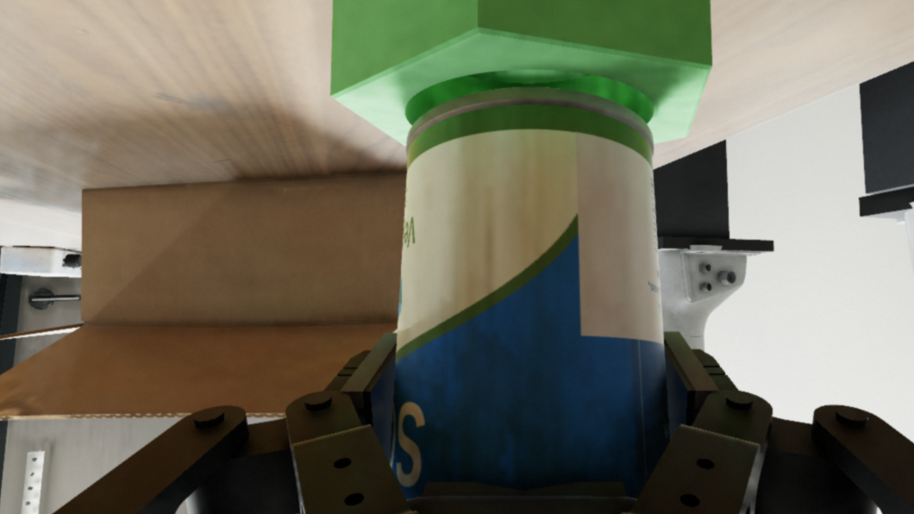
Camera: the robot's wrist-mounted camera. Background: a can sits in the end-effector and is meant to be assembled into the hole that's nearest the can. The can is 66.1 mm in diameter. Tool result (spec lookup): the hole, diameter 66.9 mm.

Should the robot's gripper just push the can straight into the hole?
No. Swing the can's rear end 10° away from the camera, pivoting on its leading end. Then guide it straight in.
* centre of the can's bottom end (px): [529, 152]
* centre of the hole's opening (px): [529, 120]
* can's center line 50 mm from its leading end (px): [530, 335]
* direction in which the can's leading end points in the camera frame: [0.00, -0.97, 0.25]
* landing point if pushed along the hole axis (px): [529, 120]
